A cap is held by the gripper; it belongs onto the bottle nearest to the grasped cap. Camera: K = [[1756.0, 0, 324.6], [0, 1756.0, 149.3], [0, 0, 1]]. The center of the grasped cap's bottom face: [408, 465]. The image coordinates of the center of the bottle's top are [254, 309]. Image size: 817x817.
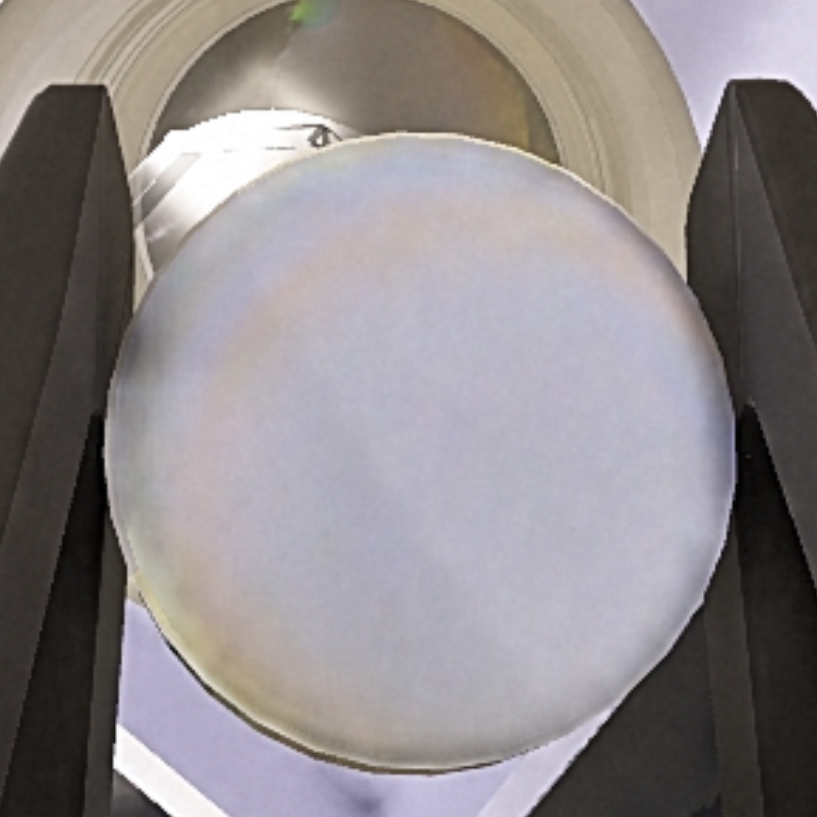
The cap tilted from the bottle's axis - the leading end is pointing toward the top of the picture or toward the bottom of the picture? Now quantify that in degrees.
15° down
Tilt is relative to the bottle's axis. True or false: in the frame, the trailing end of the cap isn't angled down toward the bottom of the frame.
True
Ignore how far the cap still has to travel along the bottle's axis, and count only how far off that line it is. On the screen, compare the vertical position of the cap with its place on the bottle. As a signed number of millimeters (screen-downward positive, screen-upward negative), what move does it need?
-7.3 mm
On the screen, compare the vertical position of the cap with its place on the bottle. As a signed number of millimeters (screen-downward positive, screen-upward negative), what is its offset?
+7.3 mm
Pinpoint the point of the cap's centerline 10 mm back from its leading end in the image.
[414, 448]
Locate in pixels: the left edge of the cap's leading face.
[117, 462]
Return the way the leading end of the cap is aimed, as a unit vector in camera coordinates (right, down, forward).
[0.02, 0.26, 0.97]
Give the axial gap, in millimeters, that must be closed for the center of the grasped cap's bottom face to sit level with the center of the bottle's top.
Hard to tell from nearly end-on: roughly 11 to 24 mm. A look from the side would settle it.
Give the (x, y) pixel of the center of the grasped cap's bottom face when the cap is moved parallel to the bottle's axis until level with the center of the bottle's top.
[406, 420]
